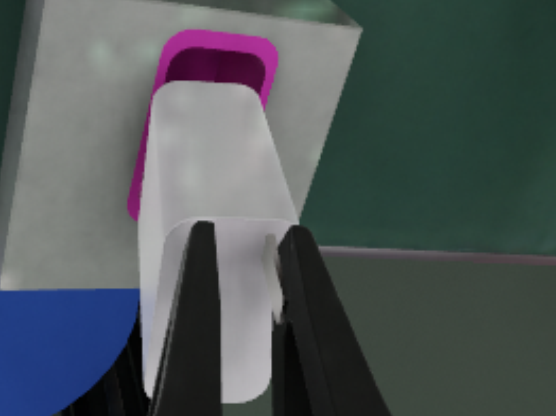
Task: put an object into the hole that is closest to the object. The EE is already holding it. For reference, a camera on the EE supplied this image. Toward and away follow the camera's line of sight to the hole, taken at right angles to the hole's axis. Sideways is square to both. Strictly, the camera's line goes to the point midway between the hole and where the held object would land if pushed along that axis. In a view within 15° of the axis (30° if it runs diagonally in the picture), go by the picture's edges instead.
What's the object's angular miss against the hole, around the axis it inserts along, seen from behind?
6.4 degrees counterclockwise
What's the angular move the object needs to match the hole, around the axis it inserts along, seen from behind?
6.4 degrees clockwise
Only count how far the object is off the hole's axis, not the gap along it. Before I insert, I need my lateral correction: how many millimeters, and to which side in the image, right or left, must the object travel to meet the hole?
4.8 mm, right
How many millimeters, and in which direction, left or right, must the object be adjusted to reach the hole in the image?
4.8 mm, right
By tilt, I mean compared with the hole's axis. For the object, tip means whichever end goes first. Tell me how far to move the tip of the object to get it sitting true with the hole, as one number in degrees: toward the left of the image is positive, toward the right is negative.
9.5°
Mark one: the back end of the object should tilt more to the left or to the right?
right
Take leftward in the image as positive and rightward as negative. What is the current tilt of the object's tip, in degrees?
-9.5°
